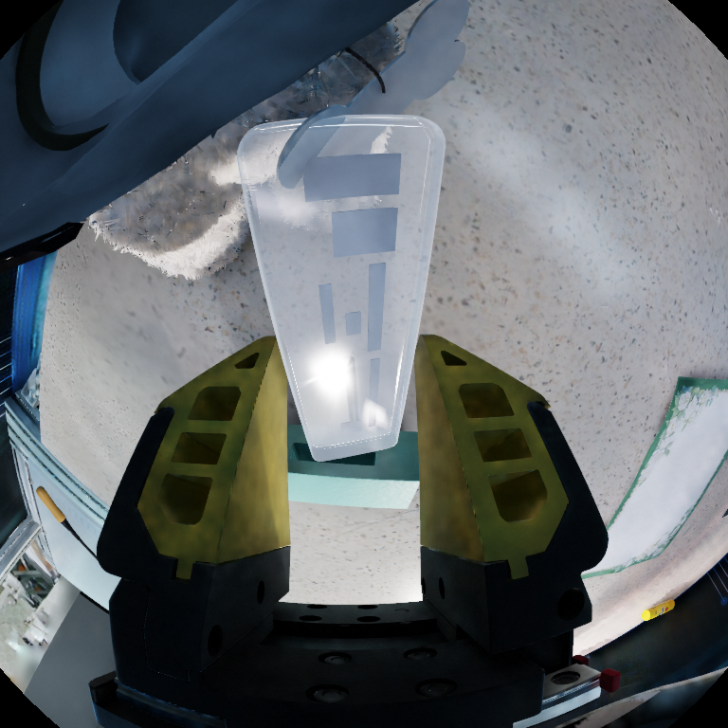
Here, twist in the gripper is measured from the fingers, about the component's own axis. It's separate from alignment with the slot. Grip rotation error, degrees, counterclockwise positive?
+11°

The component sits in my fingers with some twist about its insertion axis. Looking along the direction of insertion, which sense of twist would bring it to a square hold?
Clockwise

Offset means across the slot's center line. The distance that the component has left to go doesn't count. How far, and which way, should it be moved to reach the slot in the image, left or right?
9.7 mm left

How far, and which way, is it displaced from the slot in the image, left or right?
9.7 mm right

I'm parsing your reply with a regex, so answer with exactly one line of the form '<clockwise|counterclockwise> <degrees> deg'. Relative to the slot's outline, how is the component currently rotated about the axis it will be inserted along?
counterclockwise 16 deg
